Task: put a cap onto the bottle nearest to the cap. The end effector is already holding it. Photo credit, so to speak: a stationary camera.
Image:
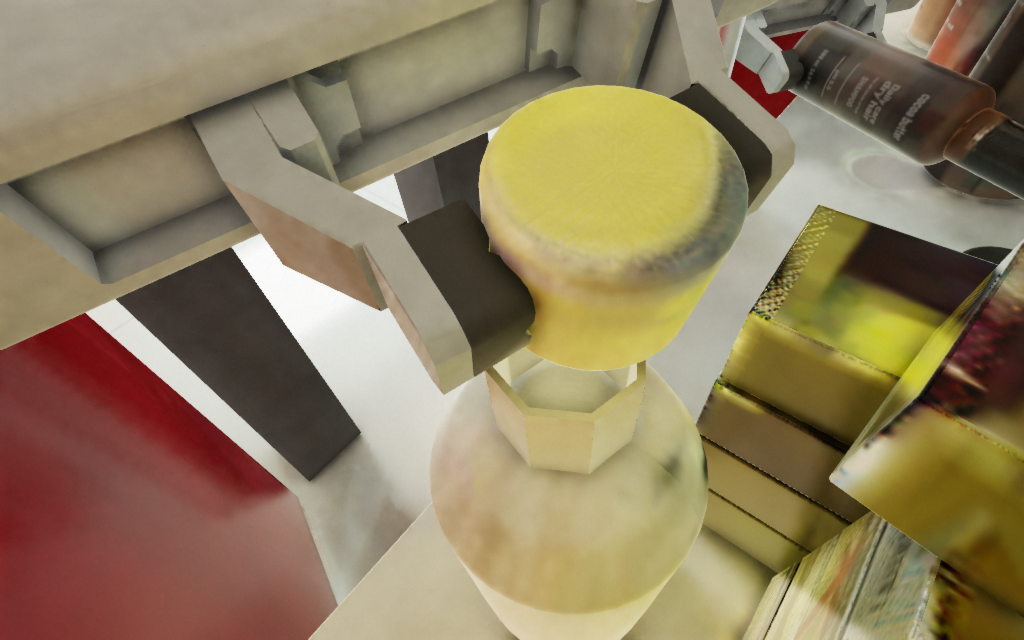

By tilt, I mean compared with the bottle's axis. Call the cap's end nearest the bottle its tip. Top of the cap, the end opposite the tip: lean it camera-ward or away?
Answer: Away
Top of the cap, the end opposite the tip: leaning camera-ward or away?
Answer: Camera-ward
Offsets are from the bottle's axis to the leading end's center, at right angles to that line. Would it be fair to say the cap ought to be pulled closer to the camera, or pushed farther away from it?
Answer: pulled
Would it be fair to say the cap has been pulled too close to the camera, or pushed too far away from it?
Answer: pushed
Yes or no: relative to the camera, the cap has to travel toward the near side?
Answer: Yes
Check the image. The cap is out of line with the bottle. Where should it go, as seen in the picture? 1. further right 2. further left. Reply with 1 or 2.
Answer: 2
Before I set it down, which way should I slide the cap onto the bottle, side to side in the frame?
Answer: Left
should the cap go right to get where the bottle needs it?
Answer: no
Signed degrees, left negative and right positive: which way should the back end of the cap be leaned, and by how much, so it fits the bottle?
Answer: -6°
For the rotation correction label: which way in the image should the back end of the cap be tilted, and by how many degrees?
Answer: Left, 6°
